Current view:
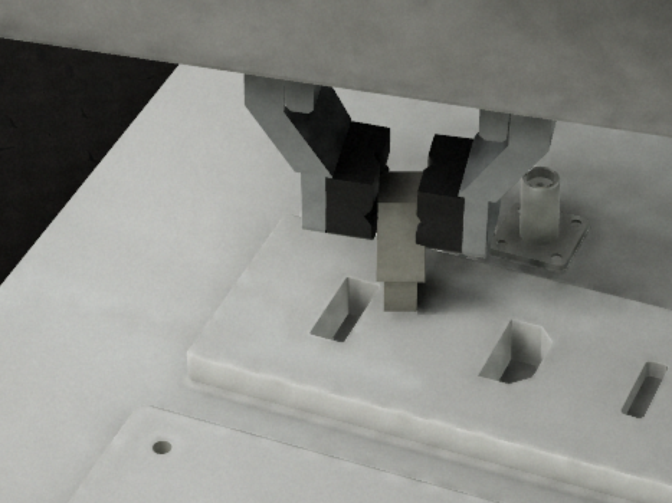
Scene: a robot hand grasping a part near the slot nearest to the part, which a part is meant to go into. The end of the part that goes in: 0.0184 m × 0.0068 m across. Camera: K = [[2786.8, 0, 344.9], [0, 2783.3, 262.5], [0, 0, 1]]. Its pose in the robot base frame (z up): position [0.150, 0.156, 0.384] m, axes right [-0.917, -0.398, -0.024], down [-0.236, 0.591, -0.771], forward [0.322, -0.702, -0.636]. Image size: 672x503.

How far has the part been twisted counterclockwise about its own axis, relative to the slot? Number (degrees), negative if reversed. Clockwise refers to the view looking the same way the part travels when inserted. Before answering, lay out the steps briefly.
Across its lower end, its midline runs from (383, 280) to (416, 280)
Matched to the slot, that would run from (384, 276) to (415, 285)
So it's rolled about 23° counterclockwise
Answer: 23

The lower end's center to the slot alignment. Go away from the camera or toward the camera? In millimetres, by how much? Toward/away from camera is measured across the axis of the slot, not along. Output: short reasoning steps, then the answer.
Lower end at (400, 280), slot at (345, 308)
Gap along the axis ≈ 2.1 mm
Pushed straight in, it lands at (400, 288)
Its miss has a component of 18.8 px away from the camera
Scale that way ≈ 3.14 px/mm
Offset = 18.8 / 3.14 = 6.0 mm
Answer: Toward, 6.0 mm

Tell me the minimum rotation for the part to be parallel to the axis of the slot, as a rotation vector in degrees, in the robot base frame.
[2, 2, 0]

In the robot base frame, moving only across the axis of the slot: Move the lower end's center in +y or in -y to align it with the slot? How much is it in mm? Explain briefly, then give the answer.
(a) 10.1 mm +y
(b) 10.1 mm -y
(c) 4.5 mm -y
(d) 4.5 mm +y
Move right ≈ -11.4 mm, along [-0.91, -0.41, 0.00]
Move away from the camera ≈ -6.0 mm, along [0.41, -0.91, 0.00]
y: -11.4 × -0.41 + -6.0 × -0.91 = 10.1 mm
Answer: a

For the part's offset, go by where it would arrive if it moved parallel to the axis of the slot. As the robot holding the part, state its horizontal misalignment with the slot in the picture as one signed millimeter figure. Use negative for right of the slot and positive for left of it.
-11.4 mm

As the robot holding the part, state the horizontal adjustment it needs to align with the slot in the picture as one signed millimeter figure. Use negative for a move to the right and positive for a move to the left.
+11.4 mm

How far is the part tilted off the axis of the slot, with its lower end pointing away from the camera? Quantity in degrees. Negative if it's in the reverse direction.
3

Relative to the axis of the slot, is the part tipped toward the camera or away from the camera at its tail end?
Toward

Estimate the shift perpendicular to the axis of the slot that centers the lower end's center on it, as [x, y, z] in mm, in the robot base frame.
[8.0, 10.1, 0.0]

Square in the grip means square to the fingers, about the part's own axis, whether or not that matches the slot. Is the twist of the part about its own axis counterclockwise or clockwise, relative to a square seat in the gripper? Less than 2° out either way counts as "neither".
Counterclockwise

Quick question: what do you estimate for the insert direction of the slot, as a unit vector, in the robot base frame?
[0.00, 0.00, -1.00]

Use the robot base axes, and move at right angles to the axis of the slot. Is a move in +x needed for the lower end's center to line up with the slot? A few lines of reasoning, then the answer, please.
Move right ≈ -11.4 mm, along [-0.91, -0.41, 0.00]
Move away from the camera ≈ -6.0 mm, along [0.41, -0.91, 0.00]
x: -11.4 × -0.91 + -6.0 × 0.41 = 7.9 mm
Answer: Yes
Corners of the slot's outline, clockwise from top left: (347, 276), (380, 284), (343, 342), (309, 333)
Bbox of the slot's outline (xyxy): [309, 276, 380, 342]
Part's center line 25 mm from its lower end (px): (401, 189)
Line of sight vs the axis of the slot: 50°
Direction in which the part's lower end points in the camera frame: [0.00, 0.74, 0.68]
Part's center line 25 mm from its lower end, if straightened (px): (398, 185)
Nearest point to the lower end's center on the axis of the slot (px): (345, 300)
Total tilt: 3°
